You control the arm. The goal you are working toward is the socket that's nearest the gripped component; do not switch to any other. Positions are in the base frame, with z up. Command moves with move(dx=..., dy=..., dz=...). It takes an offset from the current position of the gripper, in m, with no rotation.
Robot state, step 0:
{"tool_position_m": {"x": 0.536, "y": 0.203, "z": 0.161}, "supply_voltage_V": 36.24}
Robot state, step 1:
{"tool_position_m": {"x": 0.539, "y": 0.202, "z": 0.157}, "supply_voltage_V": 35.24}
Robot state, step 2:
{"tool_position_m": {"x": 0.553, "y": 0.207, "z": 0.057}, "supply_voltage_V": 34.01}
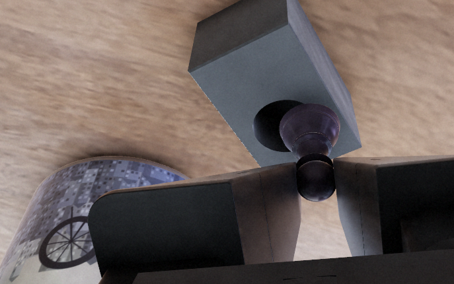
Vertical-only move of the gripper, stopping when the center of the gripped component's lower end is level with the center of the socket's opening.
move(dx=0.000, dy=0.000, dz=-0.007)
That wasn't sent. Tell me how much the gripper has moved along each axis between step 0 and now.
{"x": 0.017, "y": 0.004, "z": -0.104}
